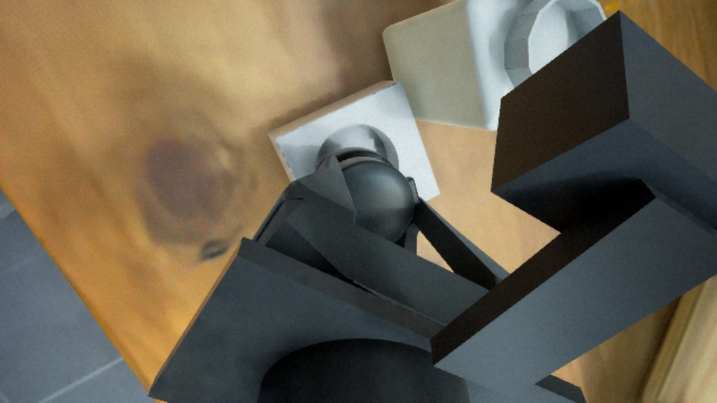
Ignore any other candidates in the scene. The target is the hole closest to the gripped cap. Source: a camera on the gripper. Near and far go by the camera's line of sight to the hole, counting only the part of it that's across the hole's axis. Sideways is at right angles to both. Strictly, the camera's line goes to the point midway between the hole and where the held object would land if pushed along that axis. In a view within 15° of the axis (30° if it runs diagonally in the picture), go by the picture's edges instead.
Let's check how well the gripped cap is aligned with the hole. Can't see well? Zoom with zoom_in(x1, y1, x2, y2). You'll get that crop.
zoom_in(200, 70, 440, 310)
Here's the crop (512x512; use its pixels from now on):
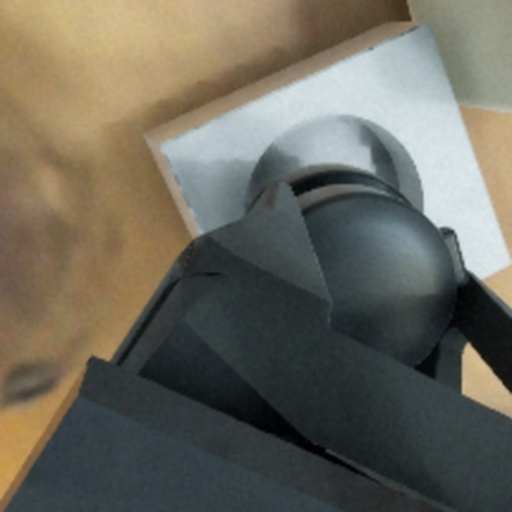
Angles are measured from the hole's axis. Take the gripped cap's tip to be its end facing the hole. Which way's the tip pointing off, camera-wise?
Away from the camera.
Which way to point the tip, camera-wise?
Toward the camera.
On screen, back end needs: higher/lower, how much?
Higher, 6°
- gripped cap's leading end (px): [326, 254]
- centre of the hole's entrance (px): [337, 209]
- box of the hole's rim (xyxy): [244, 114, 423, 299]
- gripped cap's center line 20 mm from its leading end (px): [346, 279]
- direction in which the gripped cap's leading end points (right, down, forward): [-0.22, -0.30, 0.93]
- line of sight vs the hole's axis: 21°
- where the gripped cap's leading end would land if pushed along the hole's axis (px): [316, 247]
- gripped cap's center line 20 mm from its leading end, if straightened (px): [355, 273]
